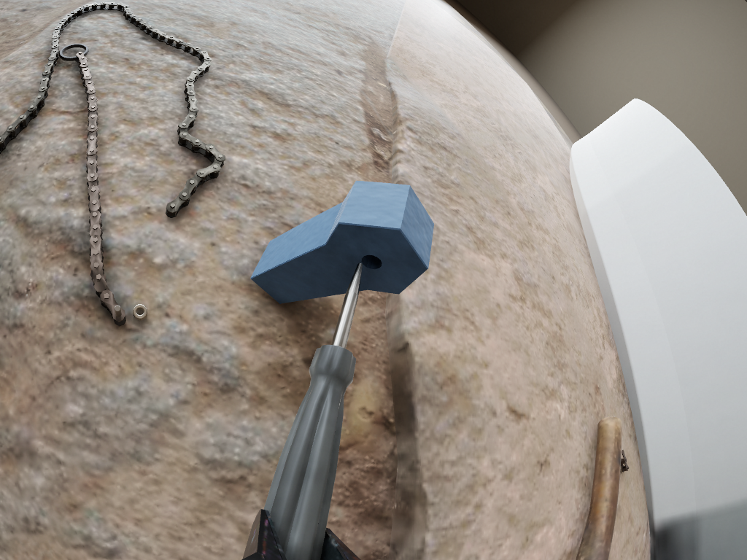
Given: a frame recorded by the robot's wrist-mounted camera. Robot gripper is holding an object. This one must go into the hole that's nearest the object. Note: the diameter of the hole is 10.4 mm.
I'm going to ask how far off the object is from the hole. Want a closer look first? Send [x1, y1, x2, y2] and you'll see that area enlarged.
[320, 220, 420, 320]
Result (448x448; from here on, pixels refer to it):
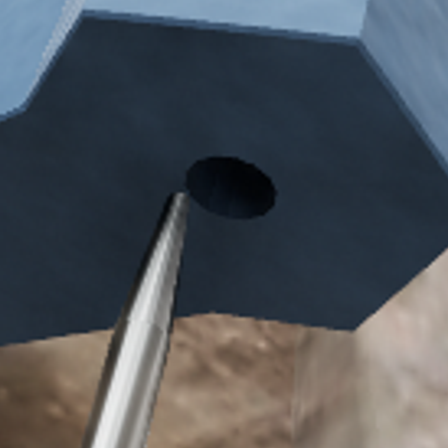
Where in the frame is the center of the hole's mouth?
[230, 188]
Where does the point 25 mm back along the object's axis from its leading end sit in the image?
[133, 371]
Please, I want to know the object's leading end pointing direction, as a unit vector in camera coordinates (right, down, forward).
[0.16, -0.71, 0.68]
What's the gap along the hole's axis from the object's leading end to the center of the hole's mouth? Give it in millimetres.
1 mm
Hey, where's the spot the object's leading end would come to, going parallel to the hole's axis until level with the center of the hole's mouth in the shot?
[182, 189]
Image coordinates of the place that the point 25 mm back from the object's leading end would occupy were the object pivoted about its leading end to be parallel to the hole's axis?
[123, 384]
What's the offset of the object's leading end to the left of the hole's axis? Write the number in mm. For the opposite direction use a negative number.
5
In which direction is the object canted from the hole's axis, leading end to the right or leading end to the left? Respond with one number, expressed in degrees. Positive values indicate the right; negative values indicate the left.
-1
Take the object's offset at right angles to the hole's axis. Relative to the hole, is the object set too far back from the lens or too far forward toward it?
Too far back from the lens, 2 mm.
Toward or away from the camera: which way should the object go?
Toward the camera
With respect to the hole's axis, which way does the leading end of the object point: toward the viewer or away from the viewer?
away
